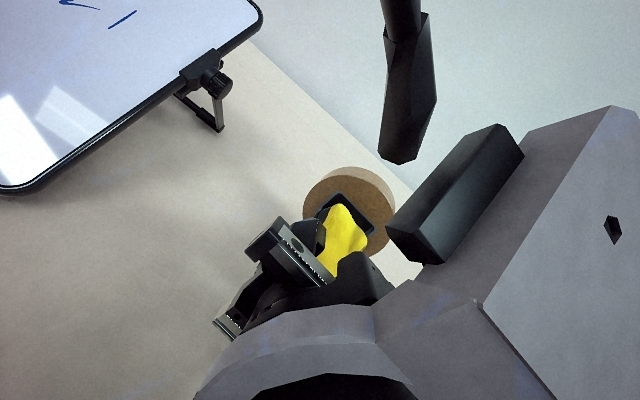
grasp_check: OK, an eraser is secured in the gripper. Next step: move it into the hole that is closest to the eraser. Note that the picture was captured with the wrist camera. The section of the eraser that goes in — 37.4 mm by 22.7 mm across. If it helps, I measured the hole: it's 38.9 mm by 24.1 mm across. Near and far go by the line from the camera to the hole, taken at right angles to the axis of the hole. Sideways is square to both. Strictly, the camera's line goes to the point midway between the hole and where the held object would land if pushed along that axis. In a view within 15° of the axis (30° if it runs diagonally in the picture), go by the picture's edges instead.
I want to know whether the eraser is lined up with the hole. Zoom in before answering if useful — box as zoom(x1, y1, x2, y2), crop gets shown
zoom(270, 160, 400, 290)
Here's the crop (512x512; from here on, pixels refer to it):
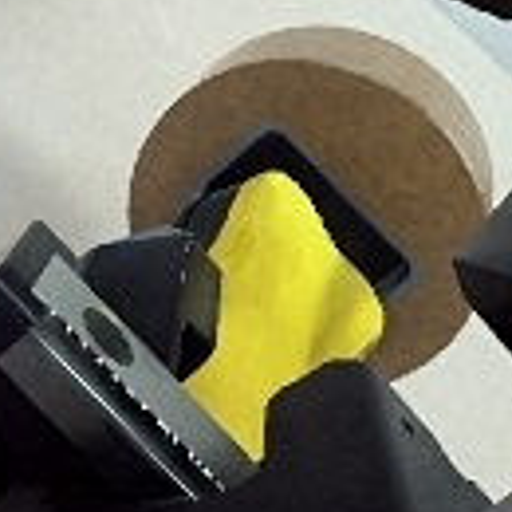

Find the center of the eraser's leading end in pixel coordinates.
x=294, y=250

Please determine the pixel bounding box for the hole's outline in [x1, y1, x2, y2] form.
[185, 123, 419, 343]

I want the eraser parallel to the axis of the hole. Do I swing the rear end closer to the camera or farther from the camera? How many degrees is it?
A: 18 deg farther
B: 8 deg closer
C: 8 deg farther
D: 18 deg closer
D

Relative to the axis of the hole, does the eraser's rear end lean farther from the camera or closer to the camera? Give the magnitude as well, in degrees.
18 deg farther

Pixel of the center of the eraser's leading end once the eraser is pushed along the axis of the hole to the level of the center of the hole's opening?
x=300, y=236

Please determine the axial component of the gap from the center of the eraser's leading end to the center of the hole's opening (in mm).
6.1

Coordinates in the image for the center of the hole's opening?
x=300, y=236

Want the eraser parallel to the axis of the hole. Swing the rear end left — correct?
No

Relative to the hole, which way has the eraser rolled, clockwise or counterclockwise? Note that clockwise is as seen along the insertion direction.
Clockwise

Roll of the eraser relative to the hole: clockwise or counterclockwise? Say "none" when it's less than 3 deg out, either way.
Clockwise

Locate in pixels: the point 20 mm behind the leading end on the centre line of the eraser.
x=247, y=320

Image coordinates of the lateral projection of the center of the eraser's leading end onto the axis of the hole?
x=293, y=250

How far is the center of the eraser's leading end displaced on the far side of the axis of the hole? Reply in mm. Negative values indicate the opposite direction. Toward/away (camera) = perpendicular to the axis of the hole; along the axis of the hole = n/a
-0.1
